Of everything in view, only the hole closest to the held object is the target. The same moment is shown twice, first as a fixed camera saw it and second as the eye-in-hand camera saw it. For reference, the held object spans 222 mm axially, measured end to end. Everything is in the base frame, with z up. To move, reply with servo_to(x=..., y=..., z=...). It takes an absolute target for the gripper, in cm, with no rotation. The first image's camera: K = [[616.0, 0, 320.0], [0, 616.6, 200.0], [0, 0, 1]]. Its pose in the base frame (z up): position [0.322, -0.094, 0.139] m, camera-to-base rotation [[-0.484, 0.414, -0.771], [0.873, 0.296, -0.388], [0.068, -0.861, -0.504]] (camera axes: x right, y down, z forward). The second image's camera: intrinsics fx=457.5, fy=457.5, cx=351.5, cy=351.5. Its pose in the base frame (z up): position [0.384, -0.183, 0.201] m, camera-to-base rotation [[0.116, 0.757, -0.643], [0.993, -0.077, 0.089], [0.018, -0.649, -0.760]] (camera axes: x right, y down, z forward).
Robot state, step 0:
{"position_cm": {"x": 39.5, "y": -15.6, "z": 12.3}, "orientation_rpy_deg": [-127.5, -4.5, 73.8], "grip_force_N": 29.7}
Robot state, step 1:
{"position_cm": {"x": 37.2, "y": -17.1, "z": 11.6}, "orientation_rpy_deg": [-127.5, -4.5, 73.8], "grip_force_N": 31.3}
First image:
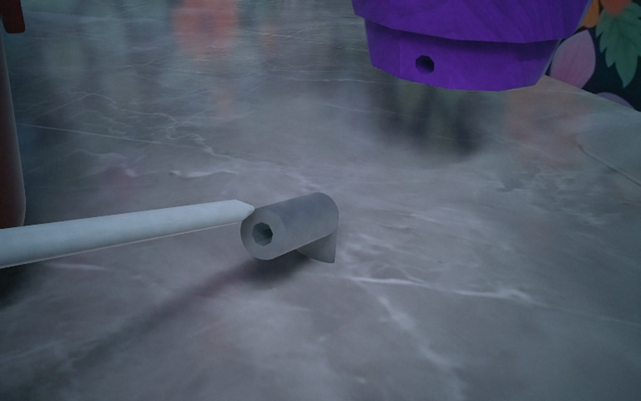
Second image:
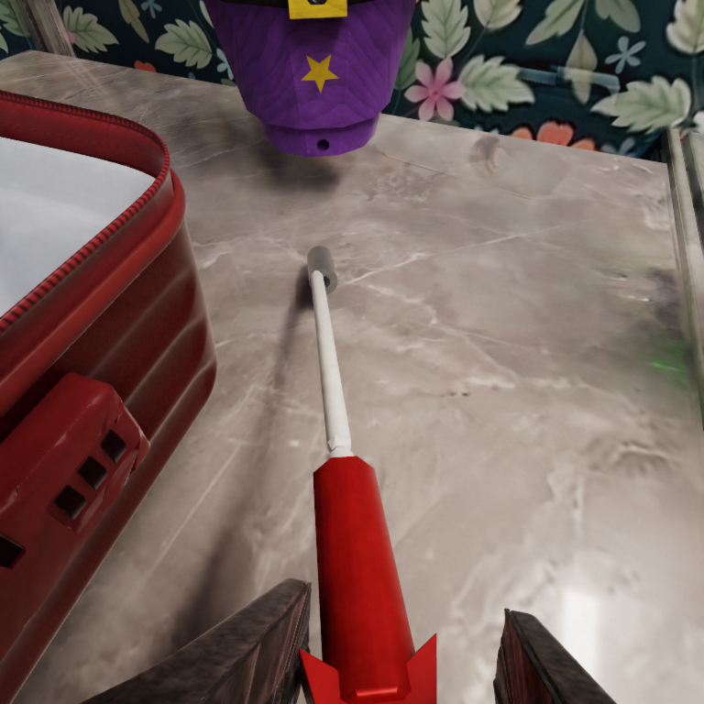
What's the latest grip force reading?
31.3 N

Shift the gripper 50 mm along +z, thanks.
servo_to(x=37.2, y=-17.1, z=16.6)
